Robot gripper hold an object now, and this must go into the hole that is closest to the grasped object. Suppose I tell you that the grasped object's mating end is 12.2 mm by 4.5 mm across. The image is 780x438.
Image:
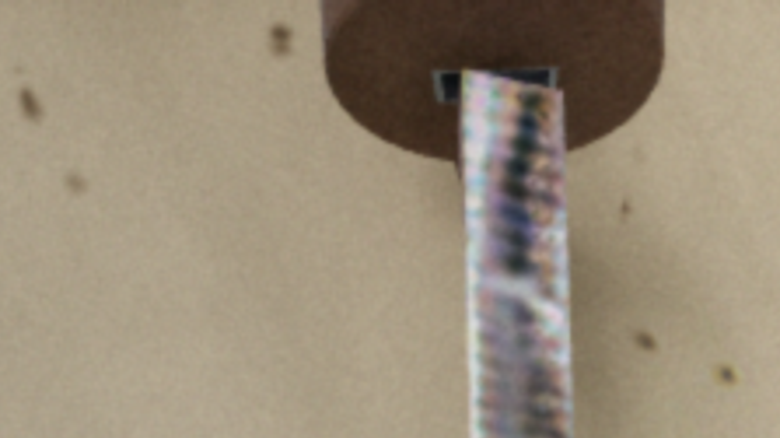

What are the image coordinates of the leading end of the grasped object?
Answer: [509, 84]

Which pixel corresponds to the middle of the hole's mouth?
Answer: [495, 85]

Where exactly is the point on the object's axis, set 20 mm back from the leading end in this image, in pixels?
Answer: [513, 264]

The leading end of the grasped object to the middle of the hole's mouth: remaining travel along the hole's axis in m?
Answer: 0.0037 m

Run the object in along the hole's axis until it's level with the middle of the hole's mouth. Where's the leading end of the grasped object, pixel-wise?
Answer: [508, 49]

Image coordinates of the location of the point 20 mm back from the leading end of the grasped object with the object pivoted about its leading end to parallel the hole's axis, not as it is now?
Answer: [514, 265]

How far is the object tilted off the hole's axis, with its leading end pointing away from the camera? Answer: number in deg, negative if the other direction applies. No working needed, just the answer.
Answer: +1

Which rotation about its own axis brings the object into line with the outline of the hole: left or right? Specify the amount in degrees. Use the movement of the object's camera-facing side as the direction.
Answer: 10° left

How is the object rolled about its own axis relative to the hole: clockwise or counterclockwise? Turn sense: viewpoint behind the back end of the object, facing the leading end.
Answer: clockwise

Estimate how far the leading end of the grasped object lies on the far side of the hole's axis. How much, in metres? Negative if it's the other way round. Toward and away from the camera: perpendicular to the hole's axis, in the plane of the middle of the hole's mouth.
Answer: -0.0072

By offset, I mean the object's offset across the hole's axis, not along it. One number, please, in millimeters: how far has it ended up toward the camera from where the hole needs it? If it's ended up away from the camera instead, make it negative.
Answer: +7.2 mm

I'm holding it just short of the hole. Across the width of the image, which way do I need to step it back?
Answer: To the left.
